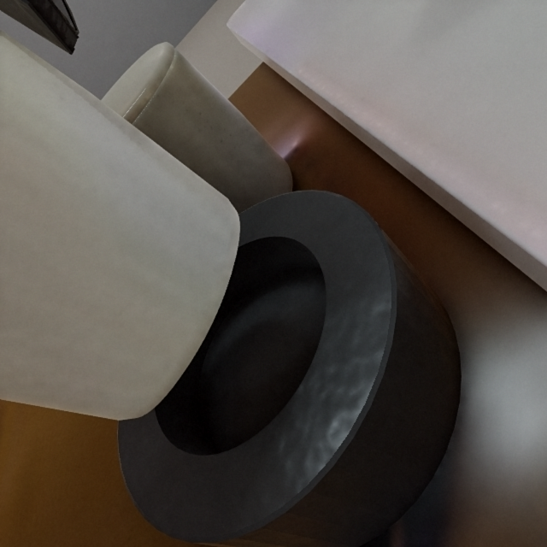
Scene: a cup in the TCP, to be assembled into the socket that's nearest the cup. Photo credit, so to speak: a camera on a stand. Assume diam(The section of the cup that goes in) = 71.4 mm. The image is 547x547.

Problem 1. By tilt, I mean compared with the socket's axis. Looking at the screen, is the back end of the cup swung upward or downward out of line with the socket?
downward
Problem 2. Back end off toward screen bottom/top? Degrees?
Toward screen bottom, 5.9°
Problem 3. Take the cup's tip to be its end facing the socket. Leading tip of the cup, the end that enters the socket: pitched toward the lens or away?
Toward the lens
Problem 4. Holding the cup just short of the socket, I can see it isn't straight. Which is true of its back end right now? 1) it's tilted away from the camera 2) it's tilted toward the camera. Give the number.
1
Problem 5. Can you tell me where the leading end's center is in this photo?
[181, 306]
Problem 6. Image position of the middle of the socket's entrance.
[229, 333]
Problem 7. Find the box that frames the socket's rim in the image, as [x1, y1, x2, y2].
[153, 236, 325, 454]
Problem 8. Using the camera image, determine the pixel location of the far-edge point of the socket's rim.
[181, 304]
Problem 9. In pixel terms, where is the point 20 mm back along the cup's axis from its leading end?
[116, 277]
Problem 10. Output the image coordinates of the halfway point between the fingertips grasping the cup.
[7, 238]
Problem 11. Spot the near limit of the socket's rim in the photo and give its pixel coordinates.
[304, 377]
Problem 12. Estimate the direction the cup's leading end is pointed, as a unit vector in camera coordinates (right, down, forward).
[0.79, 0.44, 0.42]
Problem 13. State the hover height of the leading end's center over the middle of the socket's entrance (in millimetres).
20.0
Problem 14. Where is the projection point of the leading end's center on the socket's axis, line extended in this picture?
[182, 305]
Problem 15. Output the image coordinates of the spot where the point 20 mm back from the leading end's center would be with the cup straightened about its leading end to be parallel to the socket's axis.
[123, 272]
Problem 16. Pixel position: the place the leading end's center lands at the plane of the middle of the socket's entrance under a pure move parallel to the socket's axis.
[228, 334]
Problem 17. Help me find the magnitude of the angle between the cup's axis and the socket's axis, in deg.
14.3
